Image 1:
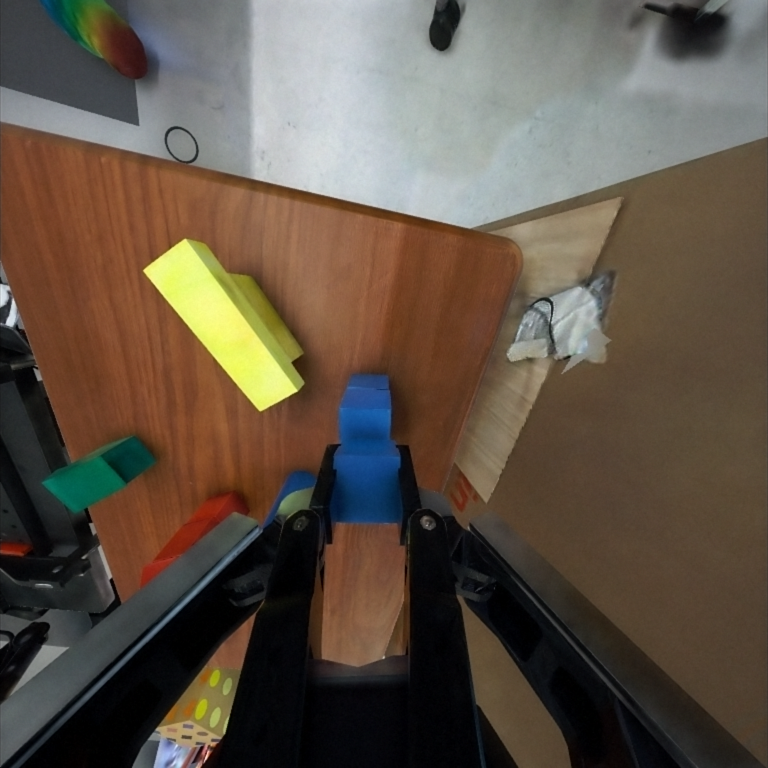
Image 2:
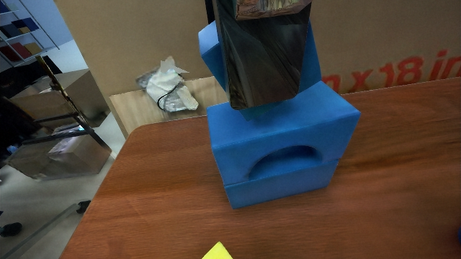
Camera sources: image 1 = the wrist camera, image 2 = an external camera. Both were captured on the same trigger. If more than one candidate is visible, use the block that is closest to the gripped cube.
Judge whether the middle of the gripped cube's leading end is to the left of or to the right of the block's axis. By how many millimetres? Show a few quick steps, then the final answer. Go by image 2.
Leading end at [269, 84], block at [273, 109]
Gap along the axis ≈ 10.8 mm
Pushed straight on, it lands at [270, 105]
Its miss has a component of 3.9 px to the left
Scale that way ≈ 2.29 px/mm
Offset = 3.9 / 2.29 = 1.7 mm
Answer: left, 1.7 mm
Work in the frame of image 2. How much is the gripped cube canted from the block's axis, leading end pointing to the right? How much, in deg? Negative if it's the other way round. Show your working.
Leading end at [269, 84]
10 mm back along its center line: [260, 64]
If it were straight, that would be at [269, 60]
The difference has a component of 9.3 px to the left
At about 2.72 px/mm, that's 9.3 / 2.72 = 3.4 mm
Its back end leans asin(3.4 / 10) = 20° that way, so its leading end points to the right
Answer: 20
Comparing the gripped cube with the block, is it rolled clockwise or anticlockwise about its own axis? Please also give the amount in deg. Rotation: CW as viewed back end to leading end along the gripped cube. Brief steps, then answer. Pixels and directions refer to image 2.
Across its leading end, its midline runs from [239, 102] to [303, 64]
Matched to the block, that would run from [239, 102] to [303, 64]
So it's rolled about 0°
Answer: 0 degrees
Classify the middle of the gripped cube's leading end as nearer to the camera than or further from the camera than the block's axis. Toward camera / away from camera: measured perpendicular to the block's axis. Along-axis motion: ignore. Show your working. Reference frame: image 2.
Image 2: leading end at [269, 84], block at [273, 109]
Image 1: leading end at [368, 465], block at [364, 454]
Let g be the gap along the axis, d the offset away from image 2's camera, and s the offset to the right in image 2
s ≈ -1.7 mm
In image 2 it looks 10.2 mm out along the axis: 0.79 g + 0.61 d + 0.01 s = 10.2
In image 1 it looks 3.1 mm across the axis (right is positive): 0.96 d - 0.26 s = 3.1
Solving: g = 10.8 mm, d = 2.8 mm
Answer: further
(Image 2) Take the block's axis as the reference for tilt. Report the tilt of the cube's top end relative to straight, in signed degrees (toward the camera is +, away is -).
+6°
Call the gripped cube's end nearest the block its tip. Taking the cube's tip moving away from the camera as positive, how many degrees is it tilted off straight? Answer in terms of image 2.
6°
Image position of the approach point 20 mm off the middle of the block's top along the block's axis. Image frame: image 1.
[361, 479]
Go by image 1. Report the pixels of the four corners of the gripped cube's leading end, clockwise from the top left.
[343, 438], [395, 439], [393, 493], [341, 492]
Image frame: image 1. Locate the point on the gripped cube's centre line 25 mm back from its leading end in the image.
[367, 485]
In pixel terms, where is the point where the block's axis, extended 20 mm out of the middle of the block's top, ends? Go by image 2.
[274, 65]
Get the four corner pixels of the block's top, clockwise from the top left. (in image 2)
[205, 106], [321, 79], [363, 112], [210, 149]
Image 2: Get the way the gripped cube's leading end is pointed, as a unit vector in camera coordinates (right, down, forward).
[0.50, 0.60, 0.62]
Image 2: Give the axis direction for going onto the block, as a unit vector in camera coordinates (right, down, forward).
[0.16, 0.72, 0.68]
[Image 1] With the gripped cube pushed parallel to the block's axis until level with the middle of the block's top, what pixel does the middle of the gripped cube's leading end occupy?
[369, 453]
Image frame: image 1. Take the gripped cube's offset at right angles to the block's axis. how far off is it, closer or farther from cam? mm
closer, 0.9 mm
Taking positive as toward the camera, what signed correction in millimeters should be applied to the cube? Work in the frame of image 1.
-0.9 mm
